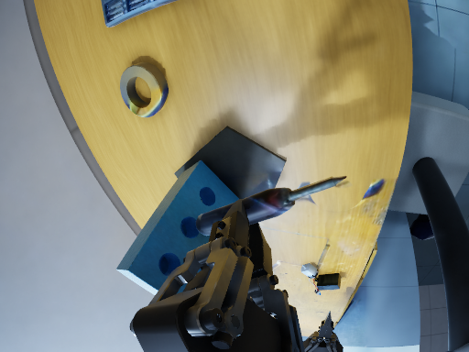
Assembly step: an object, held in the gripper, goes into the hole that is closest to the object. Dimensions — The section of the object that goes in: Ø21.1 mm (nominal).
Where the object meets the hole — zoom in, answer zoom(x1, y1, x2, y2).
zoom(160, 160, 270, 270)
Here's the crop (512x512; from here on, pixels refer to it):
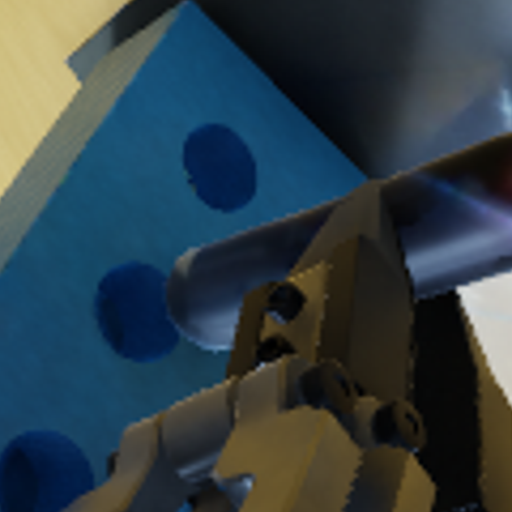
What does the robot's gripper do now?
Tilt the object's tail end 6 degrees closer to the camera, pivoting on its leading end. Shift the object 1.7 mm up in the image. Then slide it straight in.
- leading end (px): (194, 303)
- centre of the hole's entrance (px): (140, 311)
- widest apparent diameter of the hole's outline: 103 px
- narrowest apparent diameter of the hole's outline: 85 px
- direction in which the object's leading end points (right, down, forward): [-0.76, 0.35, 0.55]
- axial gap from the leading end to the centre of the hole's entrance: 19.5 mm
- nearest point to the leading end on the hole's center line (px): (192, 295)
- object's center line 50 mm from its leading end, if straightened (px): (372, 246)
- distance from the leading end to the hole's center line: 1.7 mm
